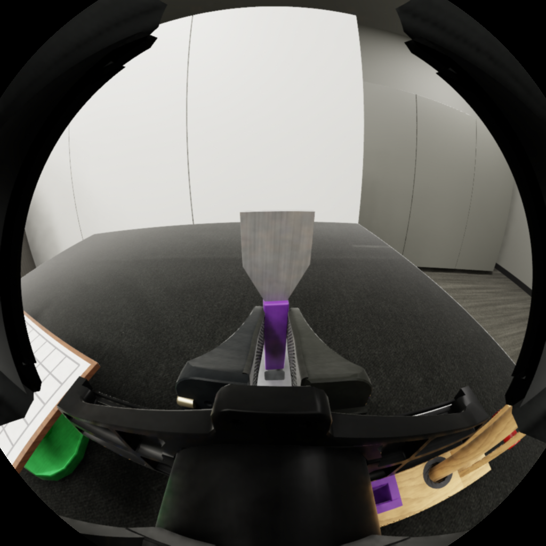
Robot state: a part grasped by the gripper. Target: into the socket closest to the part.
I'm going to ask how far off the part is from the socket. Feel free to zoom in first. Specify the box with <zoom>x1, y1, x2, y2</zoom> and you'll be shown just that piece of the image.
<zoom>230, 290, 330, 390</zoom>
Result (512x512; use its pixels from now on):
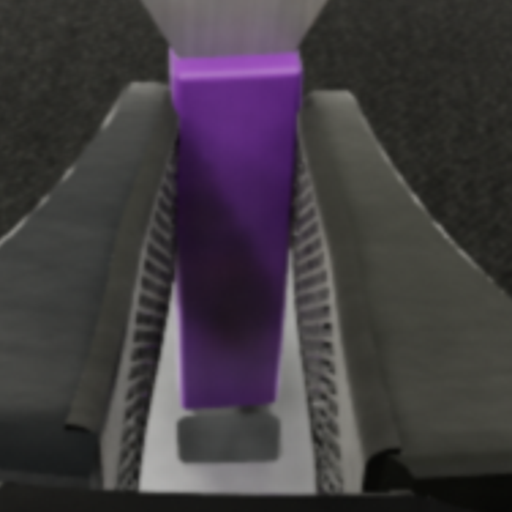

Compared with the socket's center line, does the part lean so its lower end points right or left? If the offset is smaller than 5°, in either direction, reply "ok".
ok

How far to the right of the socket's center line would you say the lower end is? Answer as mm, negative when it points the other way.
0

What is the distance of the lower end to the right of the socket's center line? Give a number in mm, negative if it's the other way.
0

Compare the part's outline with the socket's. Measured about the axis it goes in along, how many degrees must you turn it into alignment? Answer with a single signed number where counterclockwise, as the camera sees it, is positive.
-4 degrees

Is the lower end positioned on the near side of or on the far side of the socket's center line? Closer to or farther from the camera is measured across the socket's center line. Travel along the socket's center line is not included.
far side

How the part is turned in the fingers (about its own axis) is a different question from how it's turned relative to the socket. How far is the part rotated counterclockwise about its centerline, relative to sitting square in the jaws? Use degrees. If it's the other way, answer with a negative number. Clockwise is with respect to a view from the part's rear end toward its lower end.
+7

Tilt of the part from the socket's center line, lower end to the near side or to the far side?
far side

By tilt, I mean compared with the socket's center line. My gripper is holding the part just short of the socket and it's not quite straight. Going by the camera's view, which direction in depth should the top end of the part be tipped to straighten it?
Away from the camera

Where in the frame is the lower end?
[227, 388]

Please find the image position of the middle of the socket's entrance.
[229, 438]

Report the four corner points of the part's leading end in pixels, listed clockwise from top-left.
[176, 369], [271, 363], [278, 406], [180, 414]

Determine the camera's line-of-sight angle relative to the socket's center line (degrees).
37°

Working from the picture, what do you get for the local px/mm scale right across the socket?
7.1

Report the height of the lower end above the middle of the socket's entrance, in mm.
2 mm

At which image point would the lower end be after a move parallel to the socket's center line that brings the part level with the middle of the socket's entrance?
[227, 397]
